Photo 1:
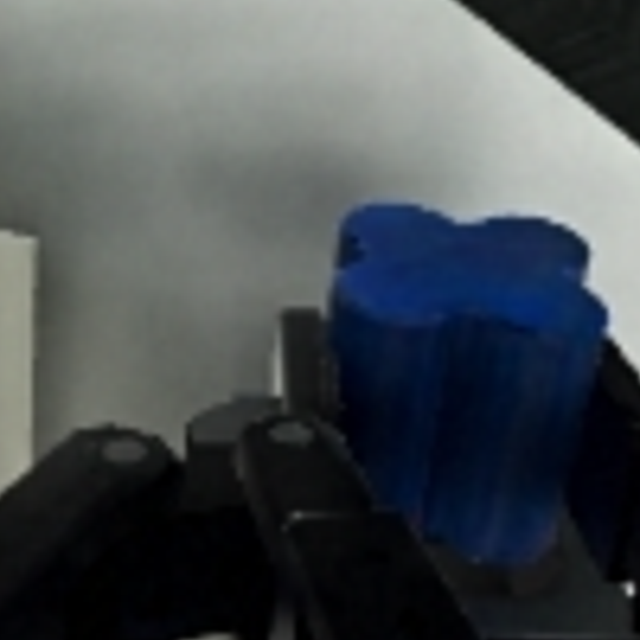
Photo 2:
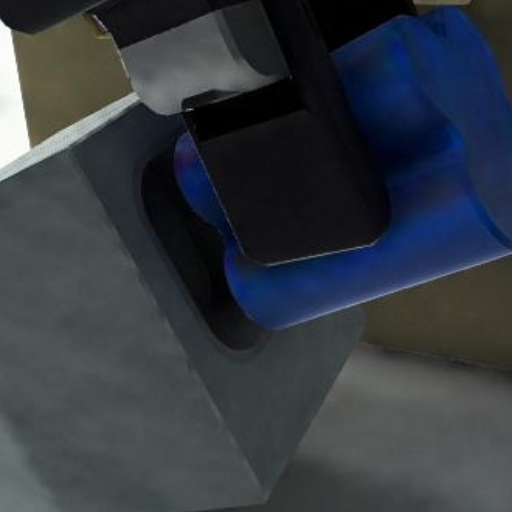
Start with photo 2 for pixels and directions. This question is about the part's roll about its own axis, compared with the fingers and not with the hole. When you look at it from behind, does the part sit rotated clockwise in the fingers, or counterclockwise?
clockwise
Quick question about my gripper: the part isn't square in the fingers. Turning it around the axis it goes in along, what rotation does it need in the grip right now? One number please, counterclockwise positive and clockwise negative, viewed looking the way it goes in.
7°
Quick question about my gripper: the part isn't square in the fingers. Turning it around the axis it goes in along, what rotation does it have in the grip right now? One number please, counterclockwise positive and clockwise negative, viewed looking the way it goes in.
-7°
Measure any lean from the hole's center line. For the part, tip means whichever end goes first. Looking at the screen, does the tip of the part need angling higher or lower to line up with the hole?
Higher
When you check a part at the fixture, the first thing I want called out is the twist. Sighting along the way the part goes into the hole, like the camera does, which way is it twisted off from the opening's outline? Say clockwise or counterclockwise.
clockwise
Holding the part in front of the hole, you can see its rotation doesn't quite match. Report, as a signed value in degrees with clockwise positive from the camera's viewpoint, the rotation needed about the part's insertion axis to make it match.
-10 degrees
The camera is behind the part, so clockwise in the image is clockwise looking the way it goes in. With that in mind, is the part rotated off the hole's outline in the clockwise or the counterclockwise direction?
It's rotated off in the clockwise direction.
